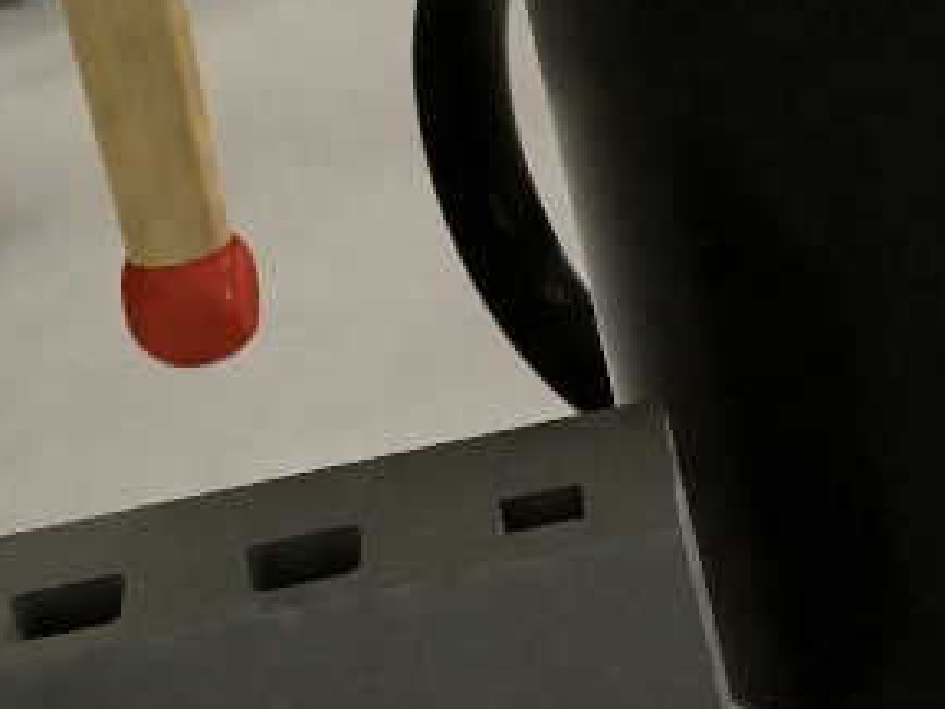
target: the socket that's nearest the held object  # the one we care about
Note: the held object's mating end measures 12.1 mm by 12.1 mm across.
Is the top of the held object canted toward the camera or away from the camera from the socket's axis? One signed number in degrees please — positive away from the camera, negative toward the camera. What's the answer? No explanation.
-3
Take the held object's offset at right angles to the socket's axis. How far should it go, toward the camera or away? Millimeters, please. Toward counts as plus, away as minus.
-6.4 mm
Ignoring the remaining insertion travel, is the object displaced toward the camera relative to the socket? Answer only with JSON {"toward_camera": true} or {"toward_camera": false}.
{"toward_camera": true}
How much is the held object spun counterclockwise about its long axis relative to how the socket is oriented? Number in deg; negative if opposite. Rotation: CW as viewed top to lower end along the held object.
-11
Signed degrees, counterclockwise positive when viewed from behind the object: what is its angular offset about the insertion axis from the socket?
-11
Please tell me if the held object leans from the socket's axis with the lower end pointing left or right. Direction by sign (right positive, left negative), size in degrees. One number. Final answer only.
-2
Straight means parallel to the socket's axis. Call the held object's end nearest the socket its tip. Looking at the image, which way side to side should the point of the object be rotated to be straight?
Right
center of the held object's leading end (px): (204, 351)
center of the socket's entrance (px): (301, 559)
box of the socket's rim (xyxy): [240, 522, 360, 596]
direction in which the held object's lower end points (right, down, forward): [0.20, 0.90, 0.39]
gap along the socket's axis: 27.8 mm
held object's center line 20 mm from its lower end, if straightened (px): (157, 172)
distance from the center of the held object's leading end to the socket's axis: 7.7 mm
